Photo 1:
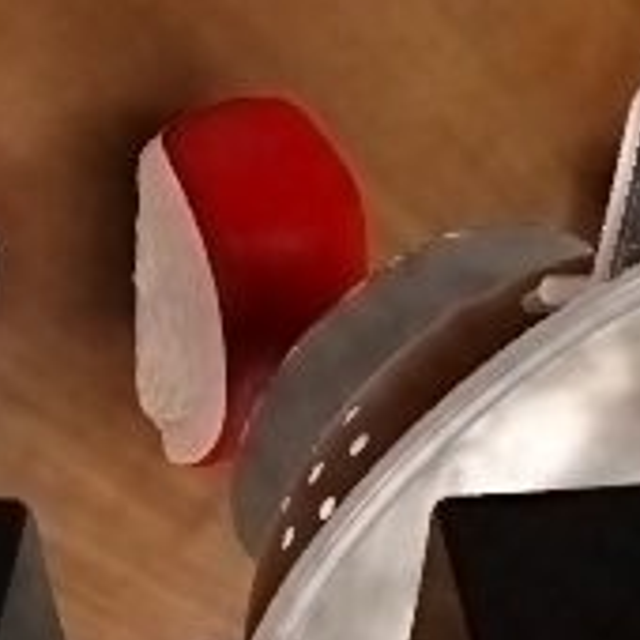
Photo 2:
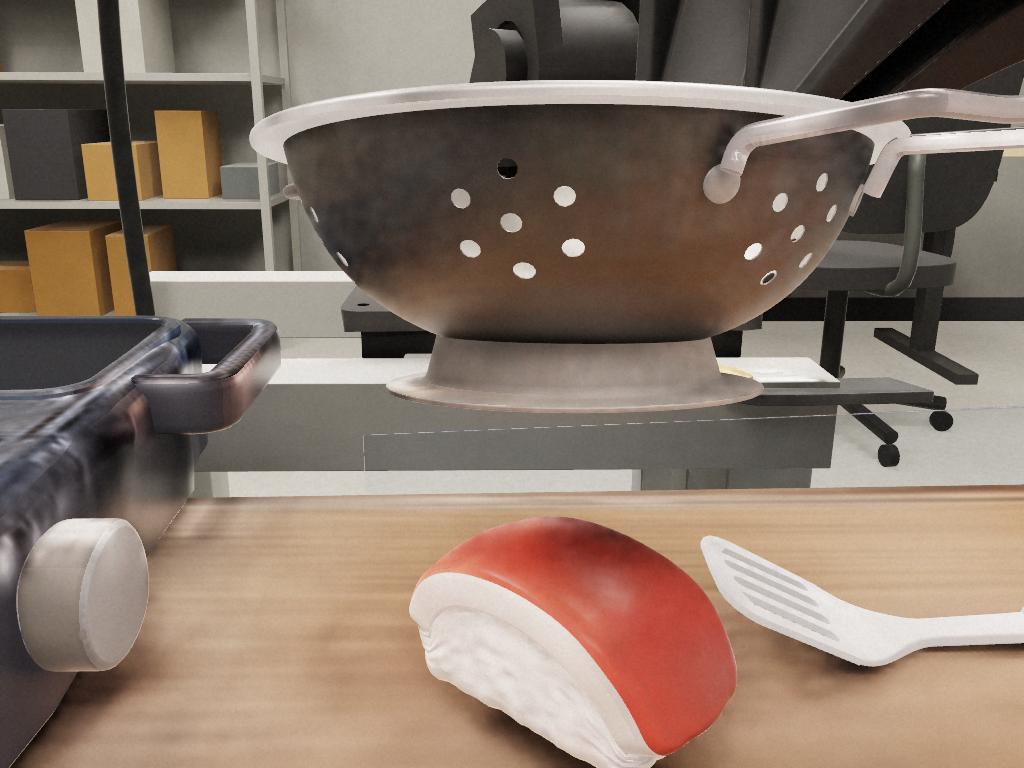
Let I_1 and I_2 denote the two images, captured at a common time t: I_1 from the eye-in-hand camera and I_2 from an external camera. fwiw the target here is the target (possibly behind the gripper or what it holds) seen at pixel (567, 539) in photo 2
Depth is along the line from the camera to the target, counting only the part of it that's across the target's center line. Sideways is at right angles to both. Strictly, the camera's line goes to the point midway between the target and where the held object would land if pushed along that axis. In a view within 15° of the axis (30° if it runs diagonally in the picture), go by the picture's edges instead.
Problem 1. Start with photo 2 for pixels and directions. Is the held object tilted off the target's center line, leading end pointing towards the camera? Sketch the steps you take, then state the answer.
If it were straight, the held object would be seen about 73° from end-on
It's seen about 83° from end-on
Its rear end leans 83 - 73 = 10° away from the camera, so its leading end points towards the camera
=> yes
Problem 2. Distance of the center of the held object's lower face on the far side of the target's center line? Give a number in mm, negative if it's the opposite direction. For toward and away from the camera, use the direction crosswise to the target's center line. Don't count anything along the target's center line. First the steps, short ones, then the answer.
Photo 2: leading end at (572, 388), target at (567, 539)
Photo 1: leading end at (436, 419), target at (296, 346)
Let g be the gap along the axis, d the offset away from photo 2's camera, and s the offset to the right in photo 2
s ≈ 0.1 mm
In photo 2 it looks 24.3 mm out along the axis: 0.89 g + 0.45 d = 24.3
In photo 1 it looks -2.4 mm across the axis (down is positive): 0.99 d - 0.14 s = -2.4
Solving: g = 28.5 mm, d = -2.4 mm
=> -2.4
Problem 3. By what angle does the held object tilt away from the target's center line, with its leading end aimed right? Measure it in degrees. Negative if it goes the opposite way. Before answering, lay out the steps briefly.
Leading end at (572, 388)
30 mm back along its center line: (574, 201)
If it were straight, that would be at (576, 201)
The difference has a component of 2.2 px left
At about 6.39 px/mm, that's 2.2 / 6.39 = 0.3 mm
Its rear end leans asin(0.3 / 30) = 1° that way, so its leading end points right
=> 1
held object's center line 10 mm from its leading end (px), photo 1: (479, 464)
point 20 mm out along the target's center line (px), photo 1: (384, 406)
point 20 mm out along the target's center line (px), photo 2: (570, 431)
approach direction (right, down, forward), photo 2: [0.00, 0.96, 0.29]
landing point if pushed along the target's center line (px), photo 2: (568, 545)
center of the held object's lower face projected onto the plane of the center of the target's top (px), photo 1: (307, 333)
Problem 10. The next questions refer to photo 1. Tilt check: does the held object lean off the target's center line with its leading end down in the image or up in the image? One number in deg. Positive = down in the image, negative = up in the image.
-10
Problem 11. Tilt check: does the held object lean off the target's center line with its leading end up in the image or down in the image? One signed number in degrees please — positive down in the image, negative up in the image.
-10
